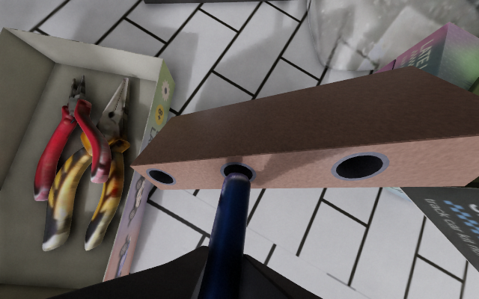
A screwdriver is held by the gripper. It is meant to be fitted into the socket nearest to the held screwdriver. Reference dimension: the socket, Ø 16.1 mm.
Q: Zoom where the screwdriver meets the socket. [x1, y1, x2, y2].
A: [130, 109, 320, 299]
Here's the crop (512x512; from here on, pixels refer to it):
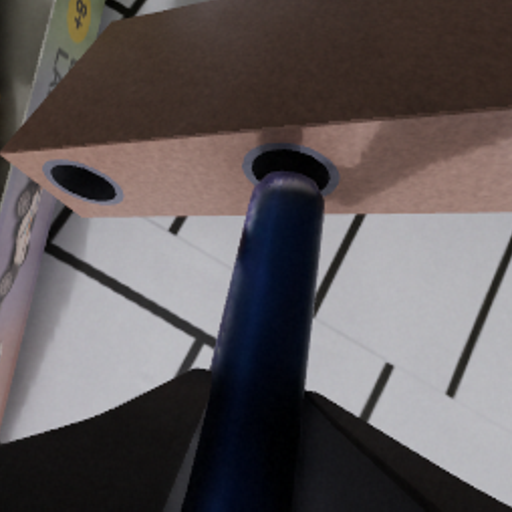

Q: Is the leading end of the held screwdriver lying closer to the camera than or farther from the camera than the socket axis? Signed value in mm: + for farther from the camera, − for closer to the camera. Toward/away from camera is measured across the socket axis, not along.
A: +0.4

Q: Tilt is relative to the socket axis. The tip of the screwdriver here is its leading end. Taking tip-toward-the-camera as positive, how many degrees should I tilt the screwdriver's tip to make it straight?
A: -5 degrees
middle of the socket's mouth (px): x=290, y=174
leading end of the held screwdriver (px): x=291, y=179
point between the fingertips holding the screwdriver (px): x=245, y=428
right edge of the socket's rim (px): x=329, y=181
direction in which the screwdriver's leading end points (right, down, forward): [0.15, -0.77, 0.62]
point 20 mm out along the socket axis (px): x=271, y=273
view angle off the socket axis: 57°

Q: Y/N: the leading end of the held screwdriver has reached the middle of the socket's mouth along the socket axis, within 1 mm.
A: yes
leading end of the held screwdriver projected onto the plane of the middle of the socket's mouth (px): x=292, y=175
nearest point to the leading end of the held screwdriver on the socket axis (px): x=289, y=178
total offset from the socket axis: 0.6 mm
